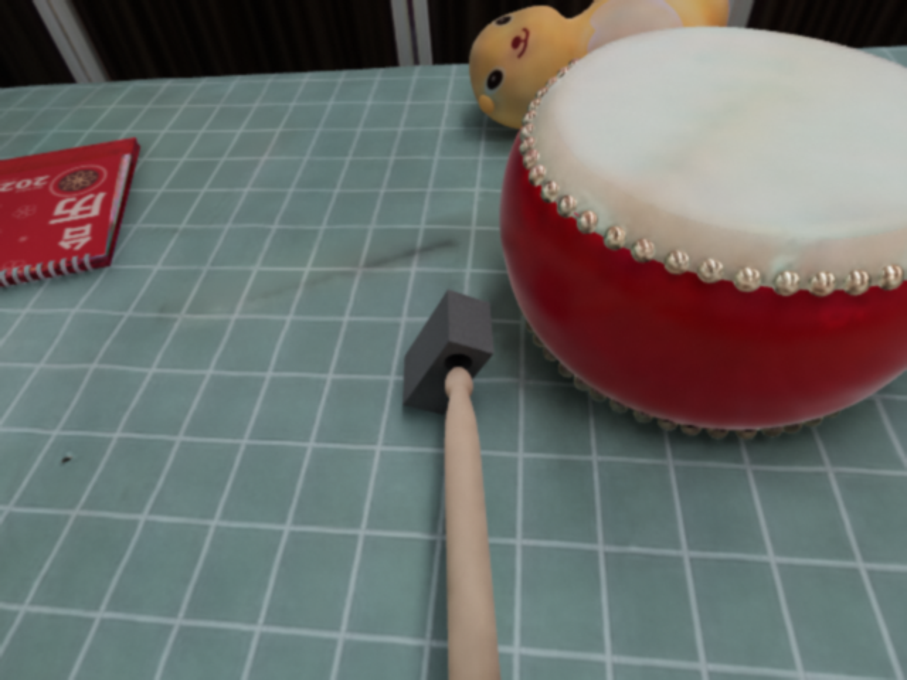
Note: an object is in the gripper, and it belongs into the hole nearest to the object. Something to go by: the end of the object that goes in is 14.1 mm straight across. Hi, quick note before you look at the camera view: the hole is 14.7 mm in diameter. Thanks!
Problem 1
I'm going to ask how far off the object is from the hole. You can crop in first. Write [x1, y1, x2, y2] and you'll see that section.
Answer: [420, 310, 570, 460]
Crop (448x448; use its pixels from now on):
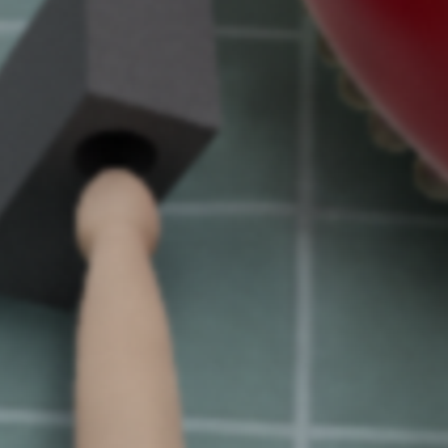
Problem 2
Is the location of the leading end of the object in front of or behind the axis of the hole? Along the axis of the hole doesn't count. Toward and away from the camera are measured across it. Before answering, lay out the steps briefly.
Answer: Leading end at [115, 184], hole at [115, 156]
Gap along the axis ≈ 2.2 mm
Pushed straight in, it lands at [114, 174]
Its miss has a component of 17.3 px away from the viewer
Scale that way ≈ 3.53 px/mm
Offset = 17.3 / 3.53 = 4.9 mm
So: Behind
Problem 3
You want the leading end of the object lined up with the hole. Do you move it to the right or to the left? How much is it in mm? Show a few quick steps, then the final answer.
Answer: Leading end at [115, 184], hole at [115, 156]
Gap along the axis ≈ 2.2 mm
Pushed straight in, it lands at [114, 174]
Its miss has a component of 0.7 px to the left
Scale that way ≈ 5.73 px/mm
Offset = 0.7 / 5.73 = 0.1 mm
So: Right, 0.1 mm
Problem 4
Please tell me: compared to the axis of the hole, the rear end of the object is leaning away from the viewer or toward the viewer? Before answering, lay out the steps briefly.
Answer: Leading end at [115, 184]
50 mm back along its center line: [125, 381]
If it were straight, that would be at [124, 438]
The difference has a component of 45.8 px toward the viewer
At about 3.32 px/mm, that's 45.8 / 3.32 = 13.8 mm
Its rear end leans asin(13.8 / 50) = 16° that way, so its leading end points away from the viewer
So: Toward
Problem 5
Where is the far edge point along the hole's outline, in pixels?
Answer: [115, 182]
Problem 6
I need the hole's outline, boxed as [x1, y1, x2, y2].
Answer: [72, 129, 157, 182]
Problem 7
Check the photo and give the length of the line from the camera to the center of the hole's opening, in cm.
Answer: 30.3 cm
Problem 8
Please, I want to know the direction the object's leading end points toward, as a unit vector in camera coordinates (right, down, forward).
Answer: [-0.03, -0.55, 0.83]
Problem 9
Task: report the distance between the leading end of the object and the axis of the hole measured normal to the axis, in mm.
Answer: 4.9 mm
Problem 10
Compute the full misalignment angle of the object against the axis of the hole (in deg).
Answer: 16 degrees
